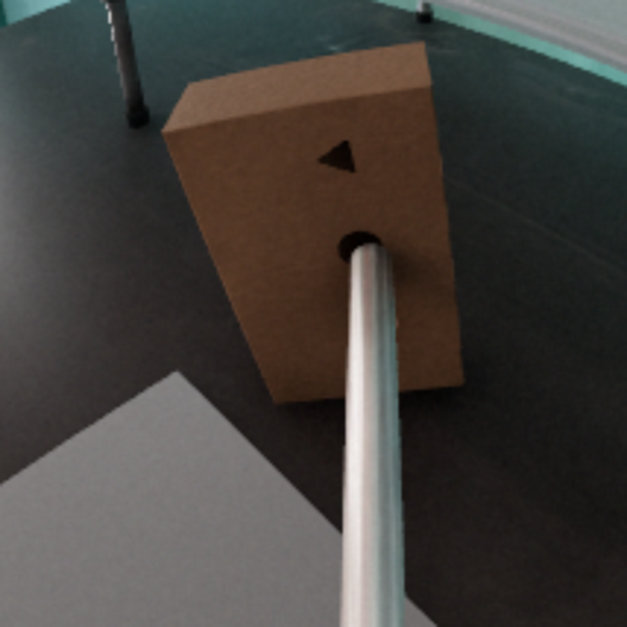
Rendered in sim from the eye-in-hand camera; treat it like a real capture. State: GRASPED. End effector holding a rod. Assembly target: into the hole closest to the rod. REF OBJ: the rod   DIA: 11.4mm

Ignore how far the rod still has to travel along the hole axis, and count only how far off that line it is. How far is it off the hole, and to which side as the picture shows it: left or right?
3.1 mm to the right
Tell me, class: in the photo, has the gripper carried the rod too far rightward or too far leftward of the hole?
It has carried it too far rightward.
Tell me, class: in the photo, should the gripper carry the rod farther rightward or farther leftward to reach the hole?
It should carry it farther leftward.
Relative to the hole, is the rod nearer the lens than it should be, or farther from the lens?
Farther
